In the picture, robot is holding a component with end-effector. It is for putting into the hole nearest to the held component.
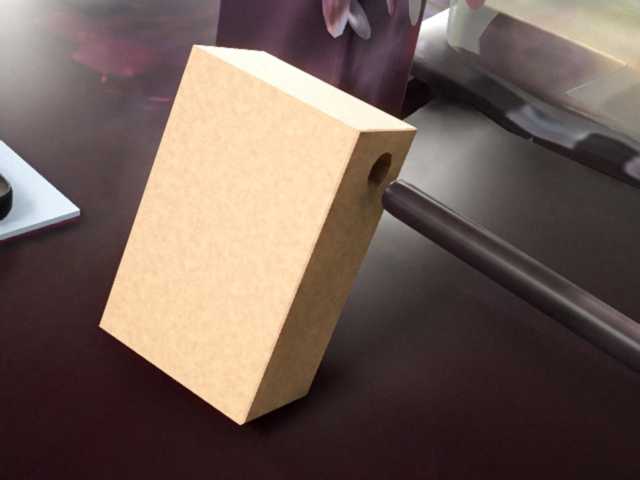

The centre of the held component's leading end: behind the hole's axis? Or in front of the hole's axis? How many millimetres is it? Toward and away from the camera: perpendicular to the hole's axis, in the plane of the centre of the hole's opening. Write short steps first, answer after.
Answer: Leading end at (390, 192), hole at (379, 171)
Gap along the axis ≈ 5.4 mm
Pushed straight in, it lands at (372, 182)
Its miss has a component of 0.9 px toward the viewer
Scale that way ≈ 1.65 px/mm
Offset = 0.9 / 1.65 = 0.5 mm
So: 0.5 mm in front

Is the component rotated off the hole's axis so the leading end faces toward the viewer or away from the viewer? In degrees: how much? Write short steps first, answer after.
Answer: Leading end at (390, 192)
50 mm back along its center line: (570, 306)
If it were straight, that would be at (582, 296)
The difference has a component of 4.0 px toward the viewer
At about 0.86 px/mm, that's 4.0 / 0.86 = 4.7 mm
Its rear end leans asin(4.7 / 50) = 5° that way, so its leading end points away from the viewer
So: 5° away

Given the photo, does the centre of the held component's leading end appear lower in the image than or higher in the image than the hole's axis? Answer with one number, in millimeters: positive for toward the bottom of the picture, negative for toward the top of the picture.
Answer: +3.2

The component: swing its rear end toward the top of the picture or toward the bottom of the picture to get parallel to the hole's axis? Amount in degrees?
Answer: 3° up
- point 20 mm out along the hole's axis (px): (451, 209)
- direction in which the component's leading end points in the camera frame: [-0.72, -0.50, 0.48]
